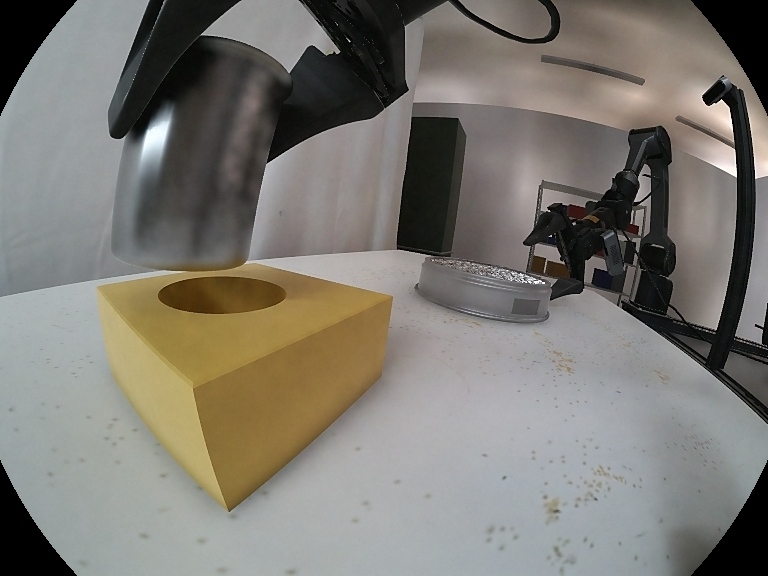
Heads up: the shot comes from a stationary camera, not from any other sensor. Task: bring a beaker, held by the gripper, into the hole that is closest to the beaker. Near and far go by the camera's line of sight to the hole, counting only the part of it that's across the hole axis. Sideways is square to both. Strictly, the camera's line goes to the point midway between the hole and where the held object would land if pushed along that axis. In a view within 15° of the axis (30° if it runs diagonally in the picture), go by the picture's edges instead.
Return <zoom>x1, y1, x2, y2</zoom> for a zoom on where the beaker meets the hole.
<zoom>0, 0, 430, 430</zoom>
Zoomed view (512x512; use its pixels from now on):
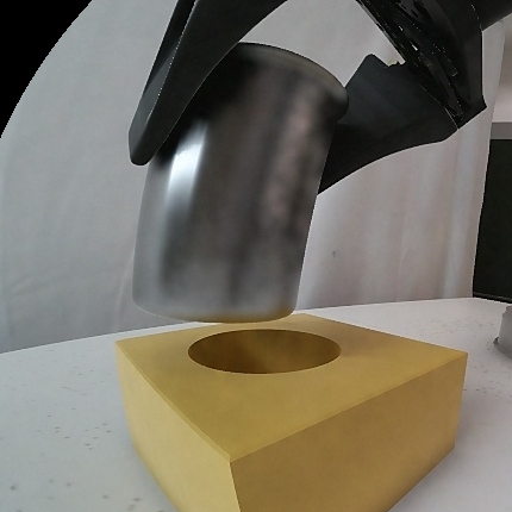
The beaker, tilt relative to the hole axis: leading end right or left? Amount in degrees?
Left, 4°
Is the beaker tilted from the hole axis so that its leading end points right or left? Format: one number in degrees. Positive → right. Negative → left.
-4
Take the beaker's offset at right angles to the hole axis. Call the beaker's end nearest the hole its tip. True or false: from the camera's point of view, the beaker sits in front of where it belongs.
True
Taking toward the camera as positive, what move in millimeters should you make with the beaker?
-9.3 mm
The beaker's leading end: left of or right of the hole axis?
Left
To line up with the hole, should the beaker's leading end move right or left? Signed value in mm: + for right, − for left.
20.3
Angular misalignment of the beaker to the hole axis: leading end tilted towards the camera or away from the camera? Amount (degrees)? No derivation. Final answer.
0°
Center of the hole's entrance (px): (264, 346)
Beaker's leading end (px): (213, 307)
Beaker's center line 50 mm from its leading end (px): (236, 166)
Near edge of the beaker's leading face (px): (205, 324)
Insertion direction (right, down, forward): [-0.13, 0.97, 0.22]
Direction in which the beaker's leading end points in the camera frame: [-0.19, 0.97, 0.18]
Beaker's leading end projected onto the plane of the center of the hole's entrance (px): (214, 354)
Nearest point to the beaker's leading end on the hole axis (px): (265, 303)
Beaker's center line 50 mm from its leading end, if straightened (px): (226, 165)
